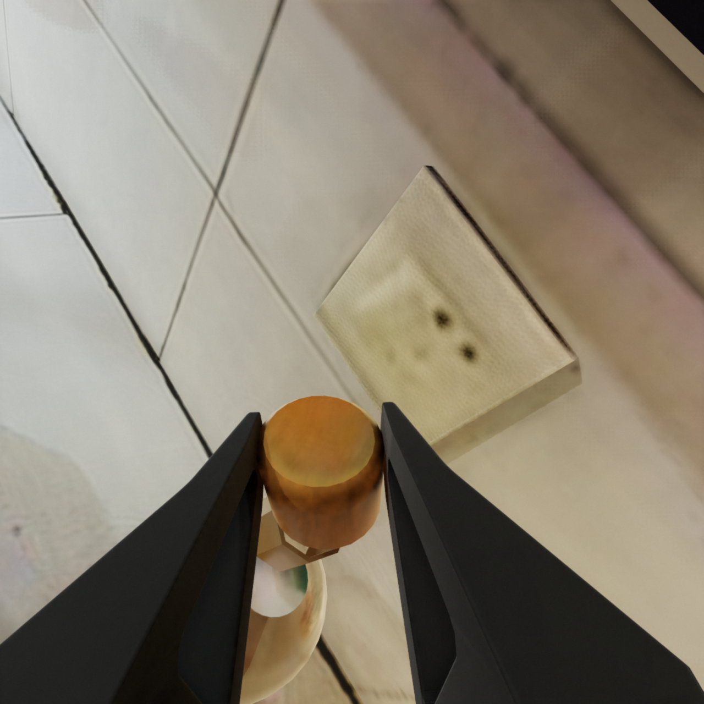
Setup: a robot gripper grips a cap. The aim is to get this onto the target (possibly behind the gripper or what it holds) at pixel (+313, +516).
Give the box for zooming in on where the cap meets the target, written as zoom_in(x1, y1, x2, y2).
zoom_in(220, 390, 470, 640)
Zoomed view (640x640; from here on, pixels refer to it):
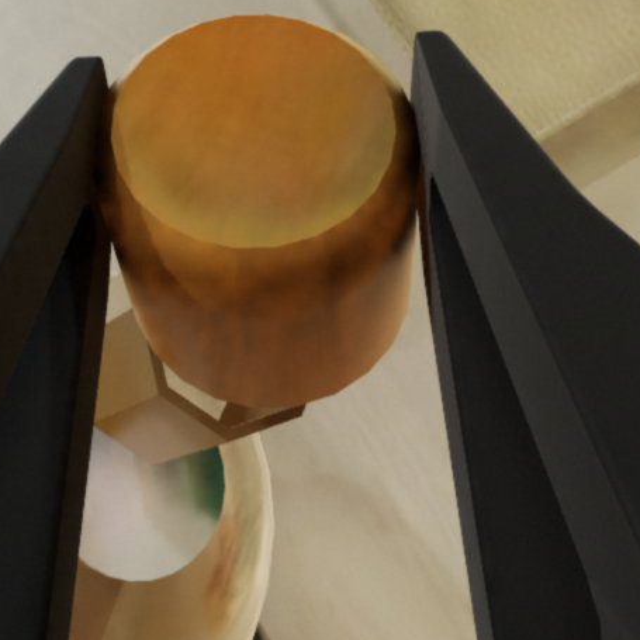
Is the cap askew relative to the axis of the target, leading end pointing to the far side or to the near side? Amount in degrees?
Far side, 18°
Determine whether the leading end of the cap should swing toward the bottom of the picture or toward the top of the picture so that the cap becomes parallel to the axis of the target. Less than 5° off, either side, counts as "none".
Up
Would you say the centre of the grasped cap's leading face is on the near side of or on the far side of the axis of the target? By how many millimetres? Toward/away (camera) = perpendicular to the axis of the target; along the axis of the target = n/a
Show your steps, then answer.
Leading end at (271, 263), target at (238, 322)
Gap along the axis ≈ 19.6 mm
Pushed straight on, it lands at (203, 301)
Its miss has a component of 24.2 px to the near side
Scale that way ≈ 6.88 px/mm
Offset = 24.2 / 6.88 = 3.5 mm
Answer: Near side, 3.5 mm
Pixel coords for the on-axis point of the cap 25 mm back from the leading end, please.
(270, 140)
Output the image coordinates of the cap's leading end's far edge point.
(380, 189)
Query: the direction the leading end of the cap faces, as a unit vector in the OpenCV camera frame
[-0.04, 0.75, 0.67]
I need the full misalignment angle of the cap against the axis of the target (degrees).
31°
